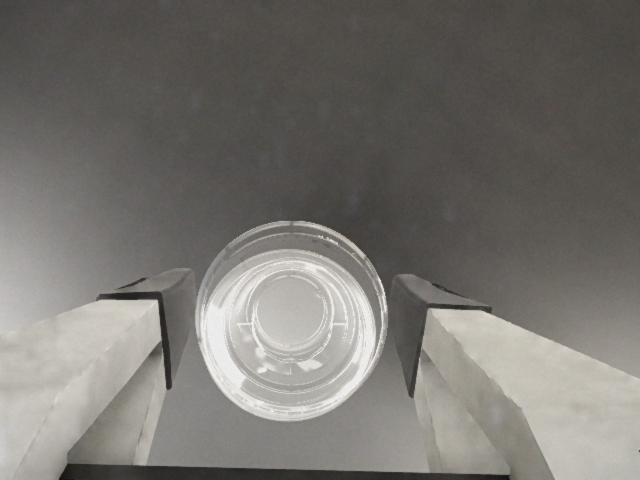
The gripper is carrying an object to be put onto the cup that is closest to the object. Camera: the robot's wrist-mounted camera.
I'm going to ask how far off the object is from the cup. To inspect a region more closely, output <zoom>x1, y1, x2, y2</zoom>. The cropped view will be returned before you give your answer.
<zoom>120, 130, 460, 470</zoom>
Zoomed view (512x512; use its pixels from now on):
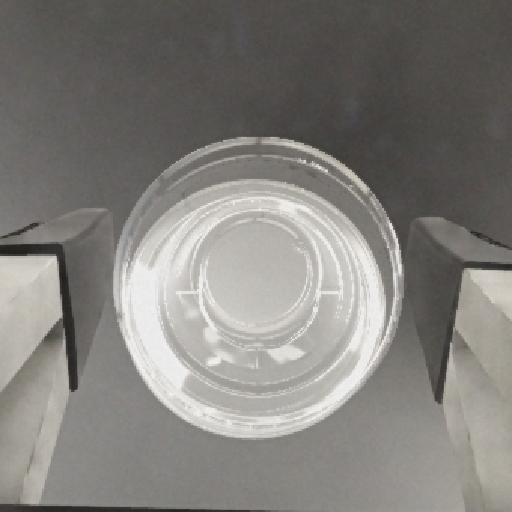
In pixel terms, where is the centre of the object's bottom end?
[259, 284]
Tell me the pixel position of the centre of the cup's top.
[253, 311]
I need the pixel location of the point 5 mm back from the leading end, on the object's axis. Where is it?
[258, 290]
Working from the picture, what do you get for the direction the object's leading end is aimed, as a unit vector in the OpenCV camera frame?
[-0.03, -0.07, 1.00]
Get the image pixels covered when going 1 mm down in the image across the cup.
5.9
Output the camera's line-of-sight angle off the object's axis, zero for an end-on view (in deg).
10 deg
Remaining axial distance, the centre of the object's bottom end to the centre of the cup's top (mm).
Unclear from nearly end-on: roughly 0 to 10 mm. A look from the side would settle it.
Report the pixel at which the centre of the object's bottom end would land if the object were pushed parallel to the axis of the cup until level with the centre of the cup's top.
[259, 280]
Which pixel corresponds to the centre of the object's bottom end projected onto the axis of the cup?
[253, 315]
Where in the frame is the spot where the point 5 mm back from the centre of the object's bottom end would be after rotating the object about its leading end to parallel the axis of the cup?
[258, 290]
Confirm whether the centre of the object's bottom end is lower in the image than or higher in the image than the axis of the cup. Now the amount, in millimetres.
Higher, 5.2 mm
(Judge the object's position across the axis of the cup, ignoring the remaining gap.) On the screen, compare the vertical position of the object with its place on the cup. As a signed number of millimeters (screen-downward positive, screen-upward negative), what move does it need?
+5.2 mm
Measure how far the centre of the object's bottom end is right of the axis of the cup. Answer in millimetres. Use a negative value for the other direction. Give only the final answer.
0.9
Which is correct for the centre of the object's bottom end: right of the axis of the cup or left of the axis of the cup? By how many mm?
Right, 0.9 mm
